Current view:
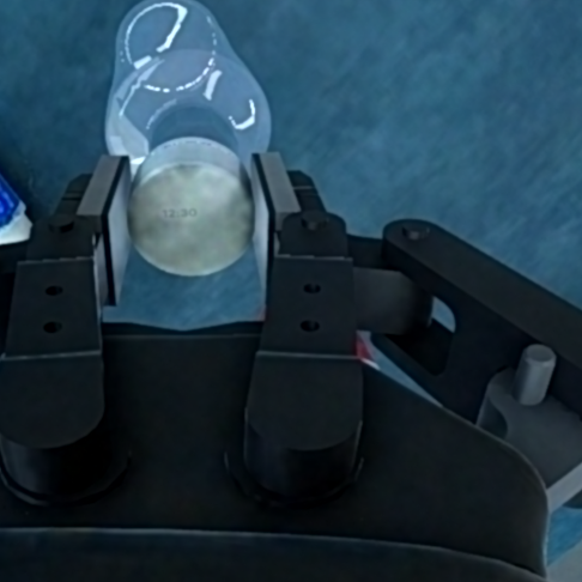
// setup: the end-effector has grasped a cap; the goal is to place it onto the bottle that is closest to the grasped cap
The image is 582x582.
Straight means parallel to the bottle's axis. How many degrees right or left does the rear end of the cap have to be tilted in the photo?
5° right.
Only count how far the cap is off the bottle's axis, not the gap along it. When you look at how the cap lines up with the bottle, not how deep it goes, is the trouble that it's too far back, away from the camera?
Yes
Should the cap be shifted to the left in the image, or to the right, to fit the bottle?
It should be shifted to the right.
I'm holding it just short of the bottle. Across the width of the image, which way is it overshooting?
To the left.
